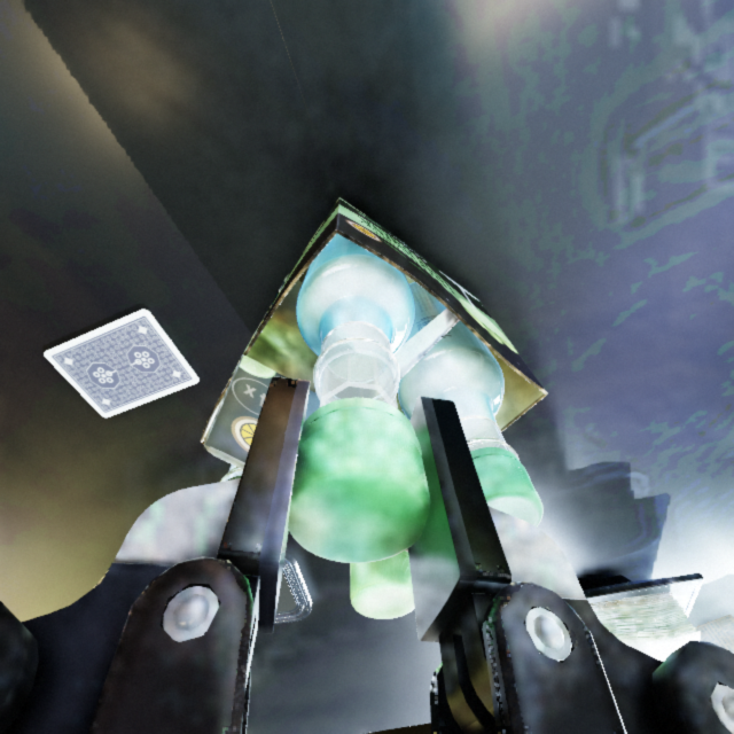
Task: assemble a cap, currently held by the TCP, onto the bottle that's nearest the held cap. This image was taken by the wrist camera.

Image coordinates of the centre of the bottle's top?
(357, 415)
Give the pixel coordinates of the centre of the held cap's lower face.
(357, 445)
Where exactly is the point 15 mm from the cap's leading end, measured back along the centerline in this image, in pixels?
(358, 503)
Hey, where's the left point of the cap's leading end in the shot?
(297, 446)
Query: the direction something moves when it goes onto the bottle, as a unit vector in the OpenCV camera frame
[-0.03, -0.50, 0.87]
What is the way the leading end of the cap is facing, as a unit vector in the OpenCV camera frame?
[-0.03, -0.50, 0.86]
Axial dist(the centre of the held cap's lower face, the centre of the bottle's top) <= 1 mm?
no
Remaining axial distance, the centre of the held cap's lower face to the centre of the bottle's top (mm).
16.2 mm
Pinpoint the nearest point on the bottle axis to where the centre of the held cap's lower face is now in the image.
(357, 460)
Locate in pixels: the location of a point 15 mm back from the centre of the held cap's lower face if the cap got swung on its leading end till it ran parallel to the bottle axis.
(357, 503)
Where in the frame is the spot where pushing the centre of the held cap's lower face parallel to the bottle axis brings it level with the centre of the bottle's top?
(356, 401)
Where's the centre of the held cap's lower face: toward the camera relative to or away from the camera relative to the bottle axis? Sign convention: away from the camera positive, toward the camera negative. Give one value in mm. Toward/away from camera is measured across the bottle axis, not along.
-4.3
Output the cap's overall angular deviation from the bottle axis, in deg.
0°
